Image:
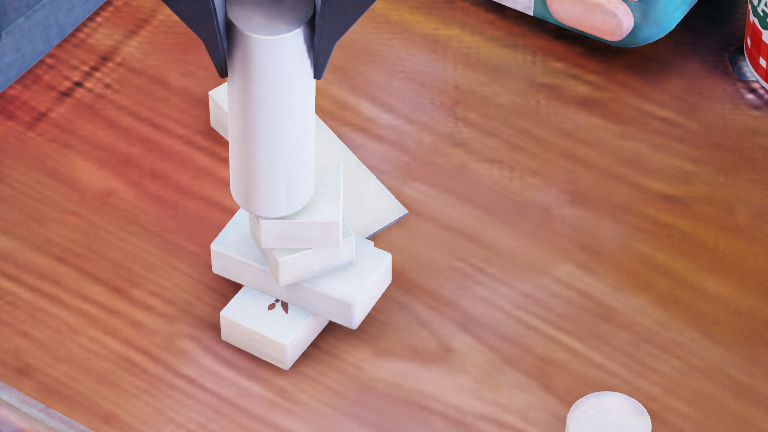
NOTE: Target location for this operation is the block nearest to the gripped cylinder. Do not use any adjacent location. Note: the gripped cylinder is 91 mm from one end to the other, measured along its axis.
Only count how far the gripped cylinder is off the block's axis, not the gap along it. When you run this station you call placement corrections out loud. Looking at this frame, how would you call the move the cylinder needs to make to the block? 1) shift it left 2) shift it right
2

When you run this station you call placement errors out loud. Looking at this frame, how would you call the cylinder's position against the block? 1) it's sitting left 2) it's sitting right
1

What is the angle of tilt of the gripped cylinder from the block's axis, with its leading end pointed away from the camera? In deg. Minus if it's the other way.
3.4

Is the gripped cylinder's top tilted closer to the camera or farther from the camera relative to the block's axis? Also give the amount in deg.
closer, 3.4 deg
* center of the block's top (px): (301, 191)
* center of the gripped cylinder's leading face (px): (272, 187)
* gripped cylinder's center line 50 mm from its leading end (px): (269, 90)
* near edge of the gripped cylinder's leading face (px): (273, 218)
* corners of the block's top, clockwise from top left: (262, 162), (342, 162), (341, 221), (258, 220)
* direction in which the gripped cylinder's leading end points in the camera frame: [-0.01, 0.66, 0.75]
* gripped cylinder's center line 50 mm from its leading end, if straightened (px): (267, 84)
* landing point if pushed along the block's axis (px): (272, 192)
